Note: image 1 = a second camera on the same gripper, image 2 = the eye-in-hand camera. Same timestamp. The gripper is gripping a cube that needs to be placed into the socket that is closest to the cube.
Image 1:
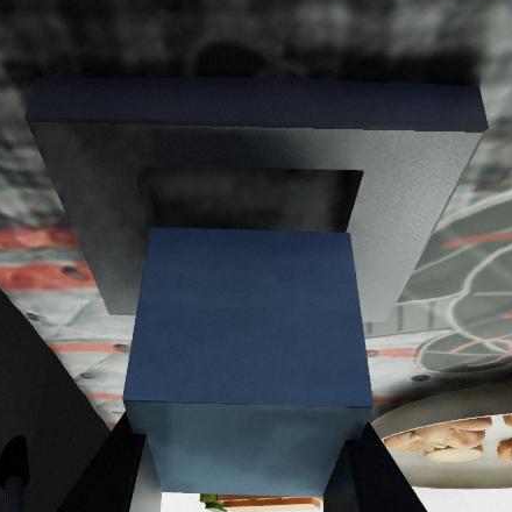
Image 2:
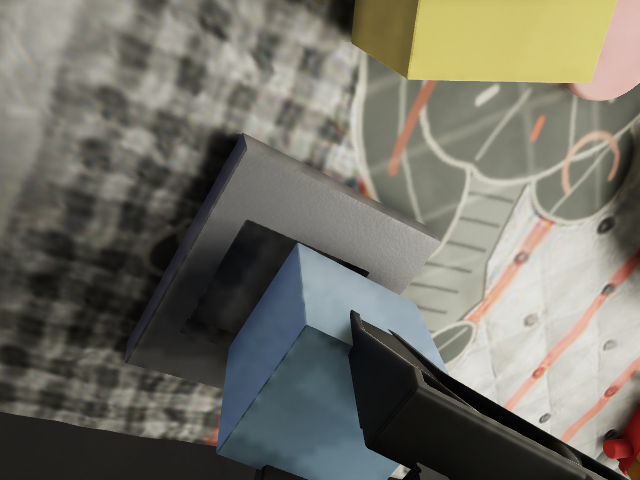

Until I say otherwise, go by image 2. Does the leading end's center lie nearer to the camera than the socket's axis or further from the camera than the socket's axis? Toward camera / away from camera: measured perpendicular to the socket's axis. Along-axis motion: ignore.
Further
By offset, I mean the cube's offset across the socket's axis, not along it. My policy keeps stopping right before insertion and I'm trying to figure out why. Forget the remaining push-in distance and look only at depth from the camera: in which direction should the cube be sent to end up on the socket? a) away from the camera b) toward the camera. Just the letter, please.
b
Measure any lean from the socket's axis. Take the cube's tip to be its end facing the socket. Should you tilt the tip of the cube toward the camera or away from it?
toward
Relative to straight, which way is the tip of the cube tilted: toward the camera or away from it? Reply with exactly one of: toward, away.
away
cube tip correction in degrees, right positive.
-6.7
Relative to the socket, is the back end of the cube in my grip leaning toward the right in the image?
No
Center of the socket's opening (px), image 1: (246,239)
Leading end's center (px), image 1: (247,295)
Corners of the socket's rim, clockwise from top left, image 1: (133,164), (364,170), (327,293), (161,288)
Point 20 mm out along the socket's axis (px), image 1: (244,294)
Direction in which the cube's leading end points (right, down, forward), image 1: [0.03, -0.82, 0.57]
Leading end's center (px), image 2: (322,325)
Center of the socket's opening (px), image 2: (276,301)
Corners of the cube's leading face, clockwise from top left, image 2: (297,241), (416,303), (343,398), (228,348)
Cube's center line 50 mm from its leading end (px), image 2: (334,406)
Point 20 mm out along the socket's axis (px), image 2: (283,331)
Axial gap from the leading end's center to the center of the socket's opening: 0.0075 m
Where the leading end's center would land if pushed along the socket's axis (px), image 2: (318,315)
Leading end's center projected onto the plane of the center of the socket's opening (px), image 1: (247,277)
